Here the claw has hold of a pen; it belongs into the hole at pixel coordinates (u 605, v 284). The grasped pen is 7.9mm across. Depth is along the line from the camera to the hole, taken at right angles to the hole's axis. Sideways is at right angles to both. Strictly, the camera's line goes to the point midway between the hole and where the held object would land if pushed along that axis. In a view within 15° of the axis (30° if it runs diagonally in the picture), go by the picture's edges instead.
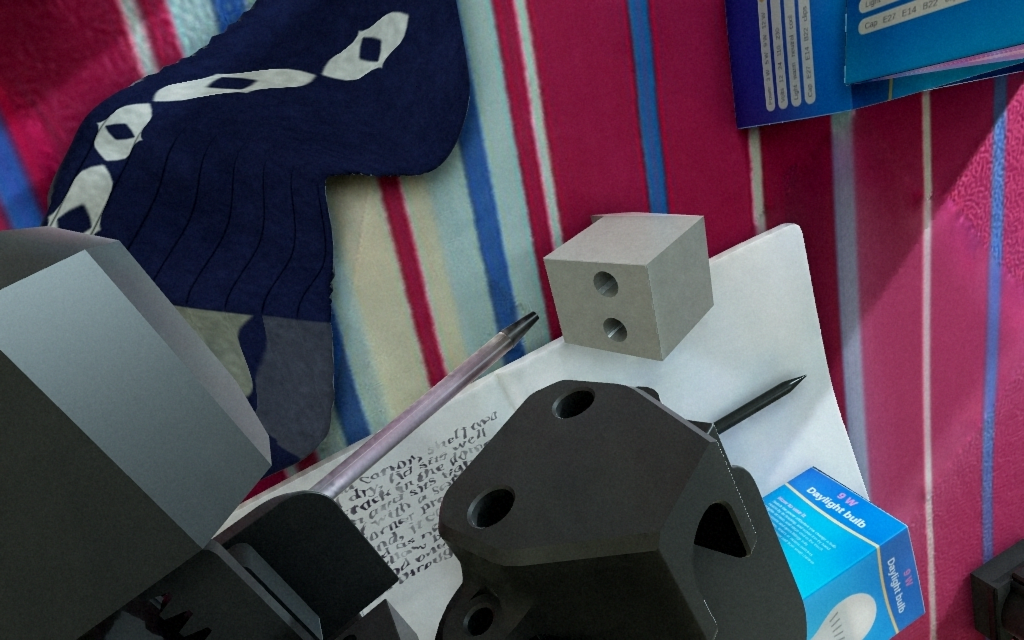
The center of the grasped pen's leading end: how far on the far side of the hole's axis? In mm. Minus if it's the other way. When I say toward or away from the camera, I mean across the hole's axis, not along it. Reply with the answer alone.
12.1

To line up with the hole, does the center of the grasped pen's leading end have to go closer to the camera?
yes

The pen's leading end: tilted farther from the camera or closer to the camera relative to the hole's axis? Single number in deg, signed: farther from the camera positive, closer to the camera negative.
-11.3

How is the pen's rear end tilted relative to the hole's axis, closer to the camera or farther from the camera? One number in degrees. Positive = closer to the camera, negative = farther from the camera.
-11.3
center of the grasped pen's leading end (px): (536, 314)
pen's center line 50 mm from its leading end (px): (438, 396)
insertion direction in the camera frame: [0.64, -0.48, 0.59]
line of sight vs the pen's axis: 62.5°
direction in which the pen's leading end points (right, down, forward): [0.70, -0.57, 0.42]

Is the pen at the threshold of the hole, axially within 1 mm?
no
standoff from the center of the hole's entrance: 26.9 mm
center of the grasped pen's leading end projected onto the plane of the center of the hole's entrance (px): (576, 283)
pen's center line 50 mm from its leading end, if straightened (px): (444, 386)
